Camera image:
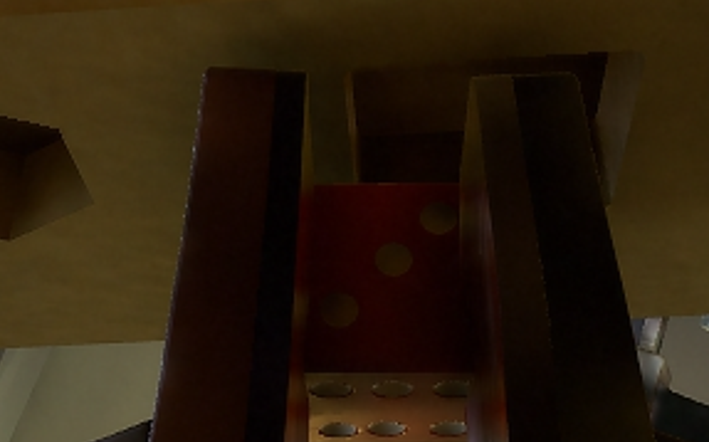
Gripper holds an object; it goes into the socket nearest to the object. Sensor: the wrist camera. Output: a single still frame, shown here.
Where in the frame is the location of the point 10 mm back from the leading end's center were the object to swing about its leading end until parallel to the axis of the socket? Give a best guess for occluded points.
[390, 351]
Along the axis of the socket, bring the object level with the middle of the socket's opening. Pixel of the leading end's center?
[385, 189]
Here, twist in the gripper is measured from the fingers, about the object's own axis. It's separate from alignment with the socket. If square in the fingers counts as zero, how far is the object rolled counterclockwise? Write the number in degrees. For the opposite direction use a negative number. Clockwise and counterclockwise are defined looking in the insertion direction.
2
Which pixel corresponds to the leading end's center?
[386, 229]
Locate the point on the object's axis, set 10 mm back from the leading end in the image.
[386, 352]
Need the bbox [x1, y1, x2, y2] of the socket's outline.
[336, 49, 646, 222]
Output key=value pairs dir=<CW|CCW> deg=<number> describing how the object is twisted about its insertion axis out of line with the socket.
dir=CW deg=2
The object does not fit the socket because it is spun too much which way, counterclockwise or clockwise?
clockwise
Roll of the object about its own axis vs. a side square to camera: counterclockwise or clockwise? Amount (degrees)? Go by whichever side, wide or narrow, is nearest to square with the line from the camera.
counterclockwise, 1°
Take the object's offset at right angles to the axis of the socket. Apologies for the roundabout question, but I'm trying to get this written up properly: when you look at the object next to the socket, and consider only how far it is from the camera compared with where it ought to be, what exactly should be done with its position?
Move it closer to the camera
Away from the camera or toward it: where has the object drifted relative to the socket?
Away from it
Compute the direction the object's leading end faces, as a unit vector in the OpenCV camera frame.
[0.02, -0.80, 0.60]
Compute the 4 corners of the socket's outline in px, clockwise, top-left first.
[336, 68], [646, 49], [615, 209], [359, 222]
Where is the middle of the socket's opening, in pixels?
[488, 144]
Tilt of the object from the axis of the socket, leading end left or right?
right
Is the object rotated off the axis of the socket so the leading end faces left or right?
right
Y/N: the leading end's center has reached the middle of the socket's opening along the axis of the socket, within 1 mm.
no
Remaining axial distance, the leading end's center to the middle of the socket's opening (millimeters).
3.6 mm
